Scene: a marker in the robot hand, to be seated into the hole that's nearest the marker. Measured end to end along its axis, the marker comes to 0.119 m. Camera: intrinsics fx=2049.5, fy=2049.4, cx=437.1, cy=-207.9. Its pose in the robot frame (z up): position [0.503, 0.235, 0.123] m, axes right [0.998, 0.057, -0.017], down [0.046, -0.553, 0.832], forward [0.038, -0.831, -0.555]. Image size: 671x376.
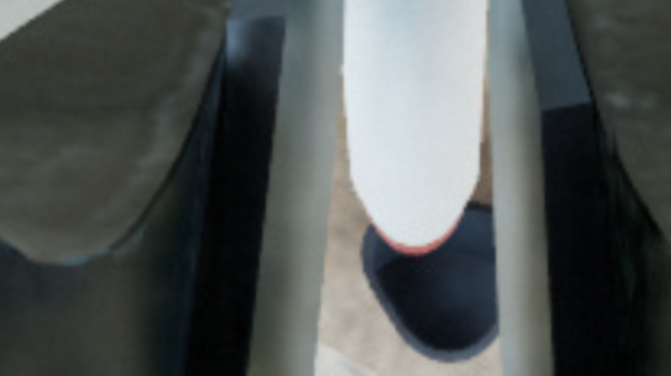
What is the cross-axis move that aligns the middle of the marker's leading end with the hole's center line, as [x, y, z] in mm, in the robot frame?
[3.5, 0.0, 5.2]
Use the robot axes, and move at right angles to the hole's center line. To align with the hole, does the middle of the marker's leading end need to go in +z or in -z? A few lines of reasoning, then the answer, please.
Move right ≈ 4.1 mm, along [0.99, 0.00, 0.12]
Move away from the camera ≈ -4.7 mm, along [0.12, 0.00, -0.99]
z: 4.1 × 0.12 + -4.7 × -0.99 = 5.1 mm
Answer: +z
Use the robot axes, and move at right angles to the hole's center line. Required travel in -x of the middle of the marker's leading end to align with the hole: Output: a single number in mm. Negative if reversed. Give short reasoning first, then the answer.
Move right ≈ 4.1 mm, along [0.99, 0.00, 0.12]
Move away from the camera ≈ -4.7 mm, along [0.12, 0.00, -0.99]
x: 4.1 × 0.99 + -4.7 × 0.12 = 3.5 mm
Answer: -3.5
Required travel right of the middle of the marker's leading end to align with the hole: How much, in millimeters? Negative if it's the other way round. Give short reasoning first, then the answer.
Leading end at (415, 206), hole at (447, 272)
Gap along the axis ≈ 3.9 mm
Pushed straight in, it lands at (413, 221)
Its miss has a component of 41.5 px left
Scale that way ≈ 10.02 px/mm
Offset = 41.5 / 10.02 = 4.1 mm
Answer: 4.1
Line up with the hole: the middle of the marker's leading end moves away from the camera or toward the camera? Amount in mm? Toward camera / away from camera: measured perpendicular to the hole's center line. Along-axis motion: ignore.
toward, 4.7 mm
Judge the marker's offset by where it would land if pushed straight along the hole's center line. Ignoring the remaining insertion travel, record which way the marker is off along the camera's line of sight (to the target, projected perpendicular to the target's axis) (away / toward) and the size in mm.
Away, 4.7 mm
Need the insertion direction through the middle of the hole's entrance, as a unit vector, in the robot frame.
[0.00, -1.00, 0.00]
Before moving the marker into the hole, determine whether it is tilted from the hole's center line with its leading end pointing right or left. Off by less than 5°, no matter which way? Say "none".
none
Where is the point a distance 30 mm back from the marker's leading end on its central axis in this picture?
(413, 69)
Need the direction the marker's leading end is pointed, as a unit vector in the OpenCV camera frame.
[0.00, 0.56, 0.83]
